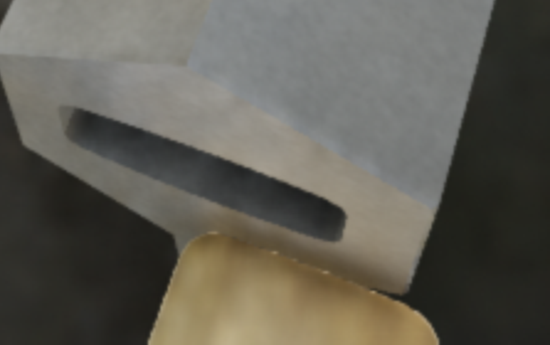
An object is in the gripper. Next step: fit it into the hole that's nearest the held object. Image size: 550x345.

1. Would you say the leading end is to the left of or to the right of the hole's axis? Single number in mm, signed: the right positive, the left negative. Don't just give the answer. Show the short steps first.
Leading end at x=311, y=274, hole at x=193, y=171
Gap along the axis ≈ 1.0 mm
Pushed straight in, it lands at x=313, y=266
Its miss has a component of 145.0 px to the right
Scale that way ≈ 10.66 px/mm
Offset = 145.0 / 10.66 = 13.6 mm
Answer: 13.6
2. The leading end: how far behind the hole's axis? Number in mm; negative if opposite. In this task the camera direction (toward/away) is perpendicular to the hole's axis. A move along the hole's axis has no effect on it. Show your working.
Leading end at x=311, y=274, hole at x=193, y=171
Gap along the axis ≈ 1.0 mm
Pushed straight in, it lands at x=313, y=266
Its miss has a component of 40.3 px away from the viewer
Scale that way ≈ 3.21 px/mm
Offset = 40.3 / 3.21 = 12.6 mm
Answer: 12.6
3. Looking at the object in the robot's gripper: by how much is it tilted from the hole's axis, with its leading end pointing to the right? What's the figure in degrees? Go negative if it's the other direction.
-1
